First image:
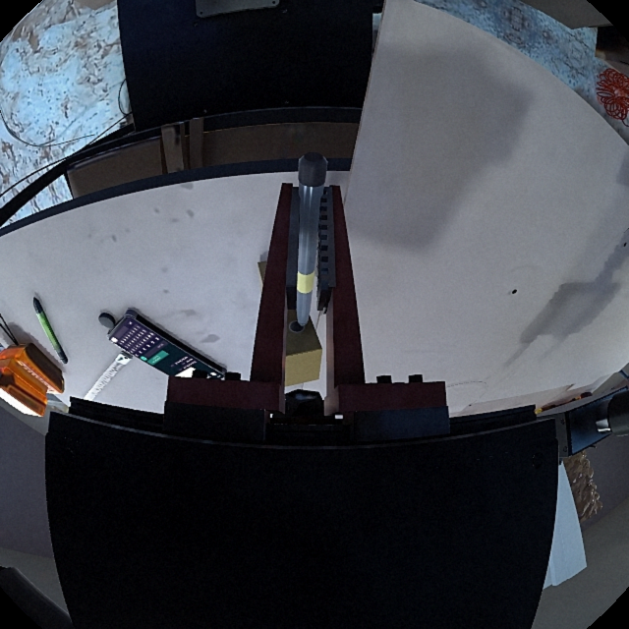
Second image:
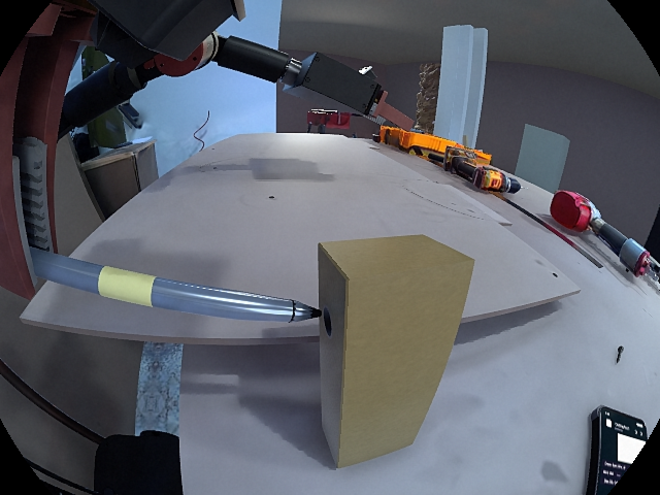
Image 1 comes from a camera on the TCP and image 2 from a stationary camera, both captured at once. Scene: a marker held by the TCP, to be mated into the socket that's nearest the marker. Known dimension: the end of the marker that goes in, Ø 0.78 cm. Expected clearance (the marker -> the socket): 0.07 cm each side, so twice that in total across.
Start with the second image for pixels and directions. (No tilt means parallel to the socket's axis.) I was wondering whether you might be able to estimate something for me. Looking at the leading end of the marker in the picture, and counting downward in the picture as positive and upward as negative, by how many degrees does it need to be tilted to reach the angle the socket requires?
-11°
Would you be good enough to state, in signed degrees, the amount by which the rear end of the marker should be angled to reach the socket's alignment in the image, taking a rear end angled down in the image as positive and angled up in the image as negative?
+11°
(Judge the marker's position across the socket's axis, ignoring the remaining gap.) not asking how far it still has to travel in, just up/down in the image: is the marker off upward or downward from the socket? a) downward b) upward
b
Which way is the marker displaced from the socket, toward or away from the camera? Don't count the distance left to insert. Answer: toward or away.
away
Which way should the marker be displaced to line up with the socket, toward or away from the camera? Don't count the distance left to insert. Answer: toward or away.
toward
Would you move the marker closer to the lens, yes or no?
Yes
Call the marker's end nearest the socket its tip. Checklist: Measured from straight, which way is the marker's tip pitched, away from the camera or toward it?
The tip is pitched 13° away from the camera.
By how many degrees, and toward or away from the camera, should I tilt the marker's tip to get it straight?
13 degrees, toward the camera.
